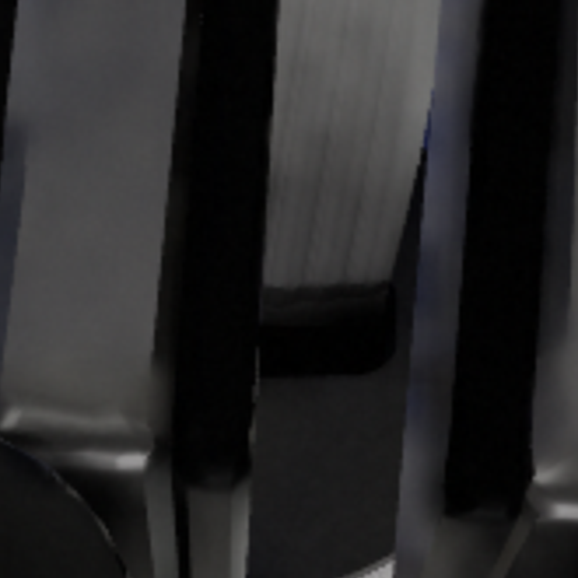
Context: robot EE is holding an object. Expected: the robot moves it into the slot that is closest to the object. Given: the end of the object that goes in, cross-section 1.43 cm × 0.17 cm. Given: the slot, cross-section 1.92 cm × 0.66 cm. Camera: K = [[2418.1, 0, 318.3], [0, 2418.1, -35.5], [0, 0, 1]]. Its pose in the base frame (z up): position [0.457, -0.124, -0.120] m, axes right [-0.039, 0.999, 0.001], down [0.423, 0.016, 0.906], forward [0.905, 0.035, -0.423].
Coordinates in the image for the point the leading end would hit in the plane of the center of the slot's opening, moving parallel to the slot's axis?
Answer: (280, 304)
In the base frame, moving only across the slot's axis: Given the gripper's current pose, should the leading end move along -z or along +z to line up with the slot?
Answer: +z
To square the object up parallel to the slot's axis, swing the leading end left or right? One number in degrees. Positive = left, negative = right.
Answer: -1
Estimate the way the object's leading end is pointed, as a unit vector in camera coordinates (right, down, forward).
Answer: [-0.06, 0.44, 0.90]
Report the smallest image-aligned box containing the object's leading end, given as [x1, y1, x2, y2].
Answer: [174, 278, 386, 318]
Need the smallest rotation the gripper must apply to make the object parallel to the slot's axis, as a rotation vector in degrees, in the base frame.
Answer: [0, 1, 1]
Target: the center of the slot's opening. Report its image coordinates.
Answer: (252, 328)
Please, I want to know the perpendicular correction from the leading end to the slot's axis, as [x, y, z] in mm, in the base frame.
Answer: [0.0, -1.9, 1.7]
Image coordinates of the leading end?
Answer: (281, 299)
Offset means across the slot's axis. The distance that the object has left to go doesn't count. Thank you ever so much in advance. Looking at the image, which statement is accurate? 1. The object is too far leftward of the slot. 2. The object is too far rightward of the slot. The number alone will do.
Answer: 2
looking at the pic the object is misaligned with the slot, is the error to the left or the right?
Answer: to the right
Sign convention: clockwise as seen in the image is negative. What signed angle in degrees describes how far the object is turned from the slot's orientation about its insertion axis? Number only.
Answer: 7
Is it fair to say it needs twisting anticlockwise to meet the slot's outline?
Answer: No
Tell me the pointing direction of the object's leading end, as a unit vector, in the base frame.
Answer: [1.00, -0.02, 0.02]
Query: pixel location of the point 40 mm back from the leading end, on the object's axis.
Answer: (317, 54)
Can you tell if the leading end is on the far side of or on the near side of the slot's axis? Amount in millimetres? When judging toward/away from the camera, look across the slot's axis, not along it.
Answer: far side, 2 mm
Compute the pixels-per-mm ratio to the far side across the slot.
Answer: 14.6
